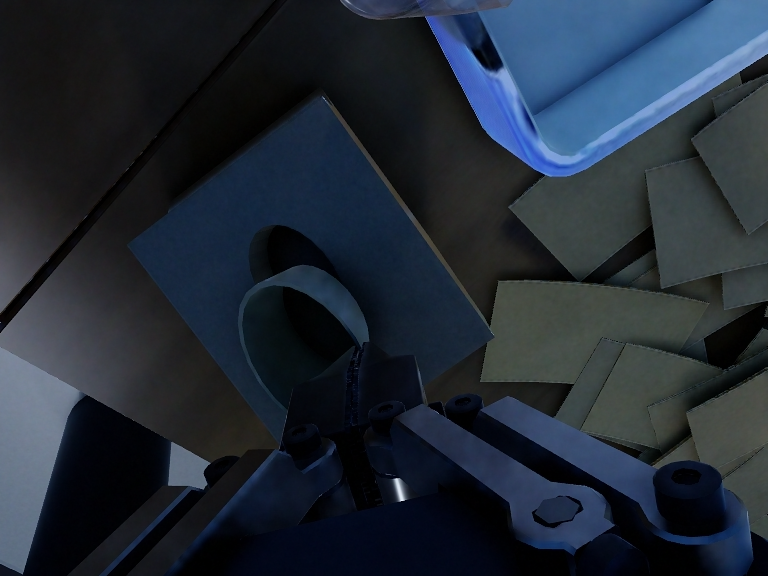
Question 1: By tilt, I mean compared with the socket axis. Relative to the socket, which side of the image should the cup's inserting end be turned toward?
Right

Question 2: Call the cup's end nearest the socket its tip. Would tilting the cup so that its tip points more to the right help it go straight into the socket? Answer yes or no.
yes

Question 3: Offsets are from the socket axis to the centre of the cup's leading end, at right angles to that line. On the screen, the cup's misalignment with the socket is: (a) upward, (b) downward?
(b) downward

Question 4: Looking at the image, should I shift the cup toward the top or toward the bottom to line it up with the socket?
Shift it toward the top of the image.

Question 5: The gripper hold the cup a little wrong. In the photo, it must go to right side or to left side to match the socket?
Left side

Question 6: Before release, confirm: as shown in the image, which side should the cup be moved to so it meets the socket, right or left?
Left

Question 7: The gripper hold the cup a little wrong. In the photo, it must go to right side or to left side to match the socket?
Left side

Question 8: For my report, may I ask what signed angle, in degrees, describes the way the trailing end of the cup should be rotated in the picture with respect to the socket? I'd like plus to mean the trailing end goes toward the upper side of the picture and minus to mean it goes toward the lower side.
+3°
